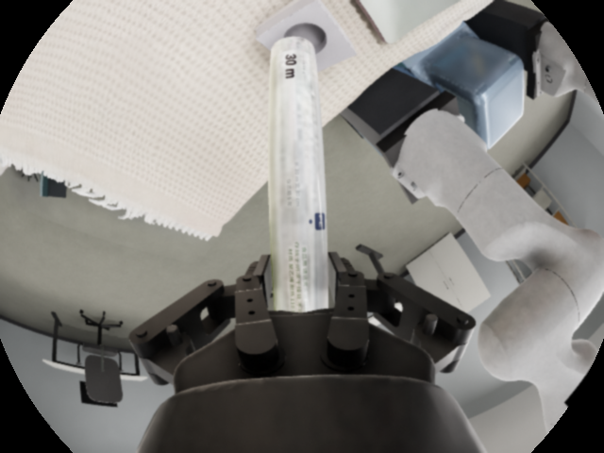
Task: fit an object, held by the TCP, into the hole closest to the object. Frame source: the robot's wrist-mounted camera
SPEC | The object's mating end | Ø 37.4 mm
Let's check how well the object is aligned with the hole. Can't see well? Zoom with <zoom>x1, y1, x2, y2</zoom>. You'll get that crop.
<zoom>160, 0, 390, 230</zoom>
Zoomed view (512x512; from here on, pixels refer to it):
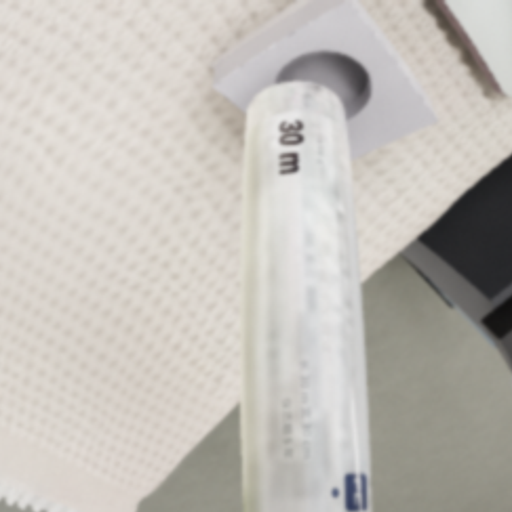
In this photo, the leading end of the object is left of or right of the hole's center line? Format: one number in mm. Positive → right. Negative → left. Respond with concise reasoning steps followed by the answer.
Leading end at x=295, y=111, hole at x=322, y=90
Gap along the axis ≈ 10.5 mm
Pushed straight in, it lands at x=294, y=98
Its miss has a component of 28.7 px left
Scale that way ≈ 2.55 px/mm
Offset = 28.7 / 2.55 = 11.3 mm
So: -11.3
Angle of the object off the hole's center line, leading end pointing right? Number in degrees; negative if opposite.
+2
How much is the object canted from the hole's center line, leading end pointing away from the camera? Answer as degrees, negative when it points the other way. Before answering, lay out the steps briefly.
Leading end at x=295, y=111
50 mm back along its center line: x=298, y=210
If it were straight, that would be at x=299, y=191
The difference has a component of 21.1 px away from the camera
At about 2.04 px/mm, that's 21.1 / 2.04 = 10.3 mm
Its tail end leans asin(10.3 / 50) = 12° that way, so its leading end points towards the camera
So: -12
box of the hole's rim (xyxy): [273, 51, 371, 125]
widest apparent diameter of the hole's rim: 98 px
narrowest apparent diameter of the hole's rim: 74 px
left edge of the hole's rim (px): x=273, y=94
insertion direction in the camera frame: [-0.05, -0.98, 0.19]
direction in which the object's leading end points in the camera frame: [-0.03, -1.00, -0.02]
